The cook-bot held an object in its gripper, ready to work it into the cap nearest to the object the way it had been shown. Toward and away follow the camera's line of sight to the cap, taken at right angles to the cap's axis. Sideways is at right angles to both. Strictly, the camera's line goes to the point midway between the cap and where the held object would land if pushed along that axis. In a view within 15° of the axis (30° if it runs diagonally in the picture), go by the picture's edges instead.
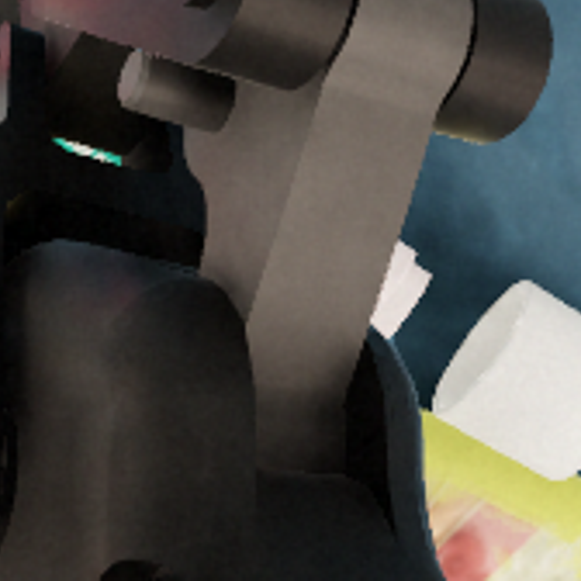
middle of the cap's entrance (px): (480, 347)
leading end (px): (395, 323)
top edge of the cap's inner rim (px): (520, 288)
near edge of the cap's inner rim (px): (495, 355)
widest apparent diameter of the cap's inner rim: 142 px
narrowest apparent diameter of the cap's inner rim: 32 px
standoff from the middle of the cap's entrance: 14.6 mm
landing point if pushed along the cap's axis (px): (470, 370)

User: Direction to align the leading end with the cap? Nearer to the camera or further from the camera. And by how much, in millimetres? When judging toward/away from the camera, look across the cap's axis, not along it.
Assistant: Unclear from this view: probably between 1.0 mm further and 12.0 mm further. I'd look again from closer, or from another side.
